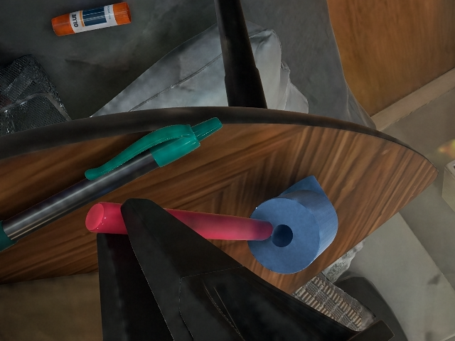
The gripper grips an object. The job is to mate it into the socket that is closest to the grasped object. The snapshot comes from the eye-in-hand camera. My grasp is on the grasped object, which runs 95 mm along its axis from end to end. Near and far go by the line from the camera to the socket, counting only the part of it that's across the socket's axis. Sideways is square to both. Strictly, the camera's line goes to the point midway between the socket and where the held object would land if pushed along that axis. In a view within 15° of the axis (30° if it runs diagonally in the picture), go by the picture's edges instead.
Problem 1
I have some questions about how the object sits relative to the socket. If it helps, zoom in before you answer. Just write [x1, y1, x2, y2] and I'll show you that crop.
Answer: [220, 180, 320, 280]
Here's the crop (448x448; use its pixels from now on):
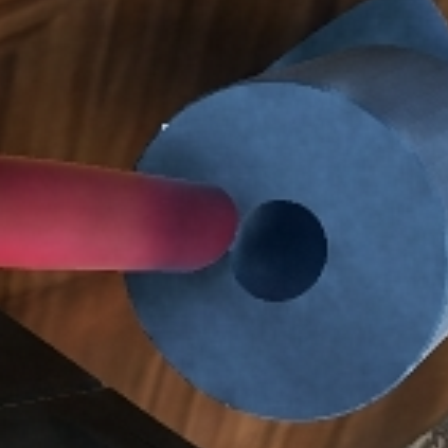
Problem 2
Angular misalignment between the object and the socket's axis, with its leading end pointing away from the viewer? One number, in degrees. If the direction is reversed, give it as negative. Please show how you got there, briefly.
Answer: Leading end at [211, 225]
30 mm back along its center line: [36, 209]
If it were straight, that would be at [102, 279]
The difference has a component of 31.6 px away from the viewer
At about 10.17 px/mm, that's 31.6 / 10.17 = 3.1 mm
Its tail end leans asin(3.1 / 30) = 6° that way, so its leading end points toward the viewer
So: -6
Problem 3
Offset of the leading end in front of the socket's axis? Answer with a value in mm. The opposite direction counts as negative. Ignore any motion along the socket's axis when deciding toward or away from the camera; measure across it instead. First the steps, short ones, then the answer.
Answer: Leading end at [211, 225], socket at [277, 251]
Gap along the axis ≈ 1.7 mm
Pushed straight in, it lands at [216, 222]
Its miss has a component of 39.8 px away from the viewer
Scale that way ≈ 9.17 px/mm
Offset = 39.8 / 9.17 = 4.3 mm
So: -4.3
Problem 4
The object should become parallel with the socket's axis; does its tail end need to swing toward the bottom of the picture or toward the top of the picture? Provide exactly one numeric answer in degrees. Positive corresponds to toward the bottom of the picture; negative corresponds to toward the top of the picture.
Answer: 16
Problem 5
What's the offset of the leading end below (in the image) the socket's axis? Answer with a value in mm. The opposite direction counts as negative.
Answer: -5.5
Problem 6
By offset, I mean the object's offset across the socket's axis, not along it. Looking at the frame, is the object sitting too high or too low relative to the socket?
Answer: Too high
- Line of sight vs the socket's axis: 20°
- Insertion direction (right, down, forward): [0.40, -0.04, 0.91]
